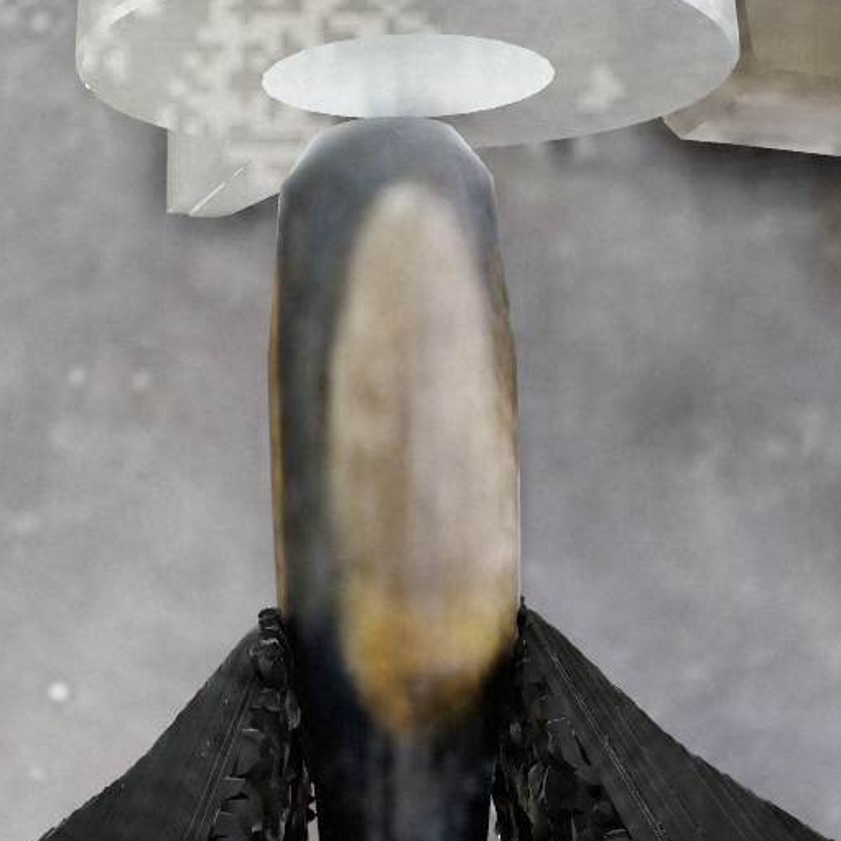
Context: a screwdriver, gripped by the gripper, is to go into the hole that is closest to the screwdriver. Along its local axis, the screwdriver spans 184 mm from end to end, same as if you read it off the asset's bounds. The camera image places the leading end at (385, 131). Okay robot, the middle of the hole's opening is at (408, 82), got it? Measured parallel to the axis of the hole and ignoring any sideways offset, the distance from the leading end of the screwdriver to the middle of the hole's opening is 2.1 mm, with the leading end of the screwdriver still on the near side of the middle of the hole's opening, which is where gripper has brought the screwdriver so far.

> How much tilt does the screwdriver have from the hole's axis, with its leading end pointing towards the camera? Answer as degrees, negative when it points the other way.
-6.1

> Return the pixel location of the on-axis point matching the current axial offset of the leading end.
(409, 104)

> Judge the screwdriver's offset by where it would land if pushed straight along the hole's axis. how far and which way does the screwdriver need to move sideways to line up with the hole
2 mm right

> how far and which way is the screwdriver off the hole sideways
2 mm left

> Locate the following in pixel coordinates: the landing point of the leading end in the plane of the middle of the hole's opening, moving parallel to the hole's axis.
(385, 111)

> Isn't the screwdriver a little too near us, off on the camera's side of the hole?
No

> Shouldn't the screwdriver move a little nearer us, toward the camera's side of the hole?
Yes

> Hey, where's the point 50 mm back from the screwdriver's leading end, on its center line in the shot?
(397, 638)

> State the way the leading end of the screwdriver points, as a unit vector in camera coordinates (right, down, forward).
[-0.02, -1.00, 0.07]

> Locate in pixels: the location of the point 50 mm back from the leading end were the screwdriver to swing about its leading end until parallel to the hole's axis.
(392, 626)
